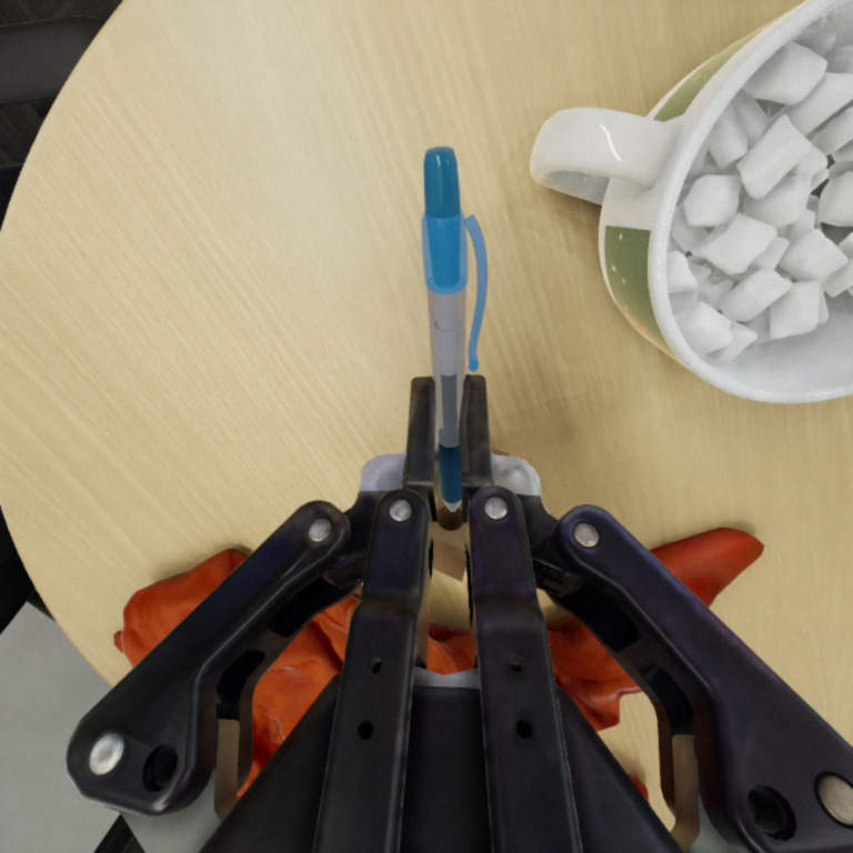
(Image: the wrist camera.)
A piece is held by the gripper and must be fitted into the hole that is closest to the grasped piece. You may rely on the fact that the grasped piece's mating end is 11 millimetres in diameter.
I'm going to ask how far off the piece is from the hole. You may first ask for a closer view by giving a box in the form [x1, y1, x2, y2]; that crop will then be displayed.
[400, 460, 520, 580]
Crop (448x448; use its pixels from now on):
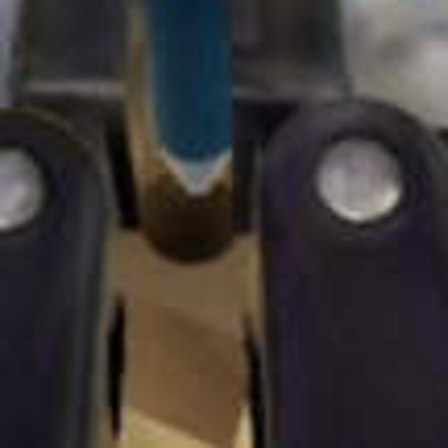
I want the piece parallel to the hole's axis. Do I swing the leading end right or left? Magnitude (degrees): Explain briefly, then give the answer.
Leading end at (197, 188)
30 mm back along its center line: (194, 48)
If it were straight, that would be at (221, 48)
The difference has a component of 27.0 px left
At about 9.75 px/mm, that's 27.0 / 9.75 = 2.8 mm
Its tail end leans asin(2.8 / 30) = 5° that way, so its leading end points right
So: Left, 5°
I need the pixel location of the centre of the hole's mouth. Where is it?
(189, 216)
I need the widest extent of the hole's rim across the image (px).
105 px
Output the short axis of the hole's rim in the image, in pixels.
94 px
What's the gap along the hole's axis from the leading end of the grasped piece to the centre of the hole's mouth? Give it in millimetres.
7.2 mm
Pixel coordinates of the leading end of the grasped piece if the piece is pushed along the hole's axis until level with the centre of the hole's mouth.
(193, 217)
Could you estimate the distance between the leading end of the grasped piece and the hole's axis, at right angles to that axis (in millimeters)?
0.5 mm
